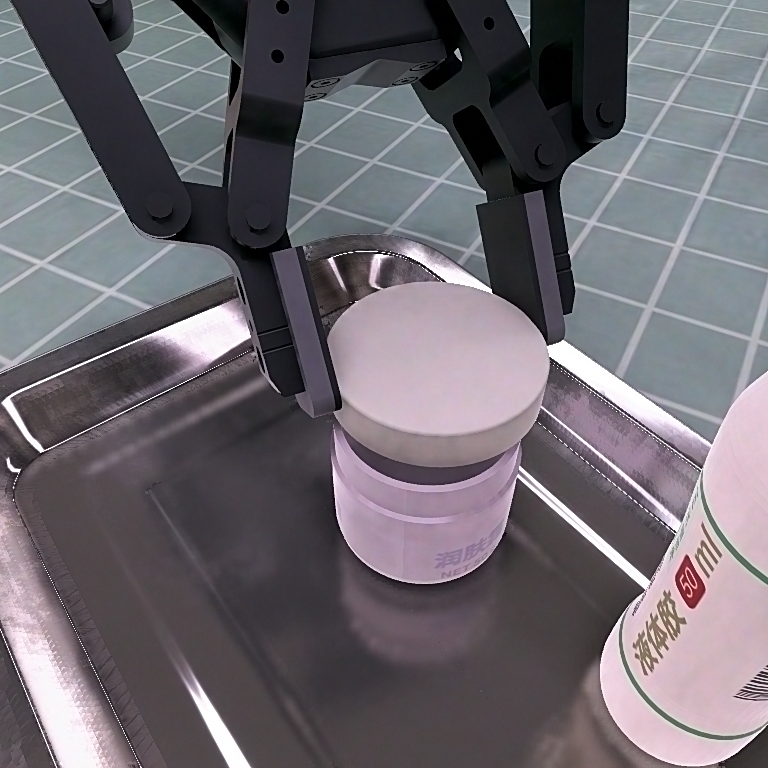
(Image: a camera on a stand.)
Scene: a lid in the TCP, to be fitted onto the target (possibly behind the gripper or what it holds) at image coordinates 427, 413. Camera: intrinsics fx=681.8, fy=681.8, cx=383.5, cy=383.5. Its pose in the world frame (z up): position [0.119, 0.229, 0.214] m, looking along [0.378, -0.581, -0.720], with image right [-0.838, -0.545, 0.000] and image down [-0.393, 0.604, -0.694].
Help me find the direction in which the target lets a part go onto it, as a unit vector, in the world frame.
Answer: [0.00, 0.00, -1.00]
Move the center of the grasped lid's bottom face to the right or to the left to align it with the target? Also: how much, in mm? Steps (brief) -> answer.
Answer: Leading end at (434, 382), target at (427, 413)
Gap along the axis ≈ 1.2 mm
Pushed straight on, it lands at (433, 386)
Its miss has a component of 4.2 px to the right
Scale that way ≈ 4.11 px/mm
Offset = 4.2 / 4.11 = 1.0 mm
Answer: 1.0 mm left
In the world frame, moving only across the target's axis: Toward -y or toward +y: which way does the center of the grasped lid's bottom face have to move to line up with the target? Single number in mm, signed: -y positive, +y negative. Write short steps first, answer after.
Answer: Move to the right ≈ -1.0 mm, along [-0.89, -0.46, 0.00]
Move further from the camera ≈ -9.3 mm, along [0.46, -0.89, 0.00]
y: -1.0 × -0.46 + -9.3 × -0.89 = 8.7 mm
Answer: -8.7
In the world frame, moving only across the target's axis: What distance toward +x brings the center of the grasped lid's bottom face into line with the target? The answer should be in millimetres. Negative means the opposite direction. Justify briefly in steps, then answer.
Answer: Move to the right ≈ -1.0 mm, along [-0.89, -0.46, 0.00]
Move further from the camera ≈ -9.3 mm, along [0.46, -0.89, 0.00]
x: -1.0 × -0.89 + -9.3 × 0.46 = -3.4 mm
Answer: -3.4
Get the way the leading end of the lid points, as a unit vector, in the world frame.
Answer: [-0.01, 0.01, -1.00]
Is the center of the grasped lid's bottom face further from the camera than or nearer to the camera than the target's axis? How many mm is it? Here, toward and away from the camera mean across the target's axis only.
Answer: 9.3 mm further
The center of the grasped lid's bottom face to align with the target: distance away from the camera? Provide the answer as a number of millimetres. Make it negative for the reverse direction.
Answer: -9.3
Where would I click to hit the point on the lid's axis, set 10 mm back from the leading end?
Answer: (436, 352)
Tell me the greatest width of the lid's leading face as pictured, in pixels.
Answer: 215
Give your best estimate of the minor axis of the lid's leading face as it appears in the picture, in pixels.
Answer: 153
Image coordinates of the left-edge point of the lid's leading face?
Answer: (328, 375)
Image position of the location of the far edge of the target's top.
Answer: (432, 348)
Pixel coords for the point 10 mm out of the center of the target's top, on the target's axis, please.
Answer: (429, 384)
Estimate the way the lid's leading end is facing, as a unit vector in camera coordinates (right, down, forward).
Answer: [0.00, 0.70, 0.71]
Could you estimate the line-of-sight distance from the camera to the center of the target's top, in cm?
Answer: 16.3 cm
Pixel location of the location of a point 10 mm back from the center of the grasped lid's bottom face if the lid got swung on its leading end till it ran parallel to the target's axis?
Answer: (436, 353)
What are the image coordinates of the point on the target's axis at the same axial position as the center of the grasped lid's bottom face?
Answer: (427, 410)
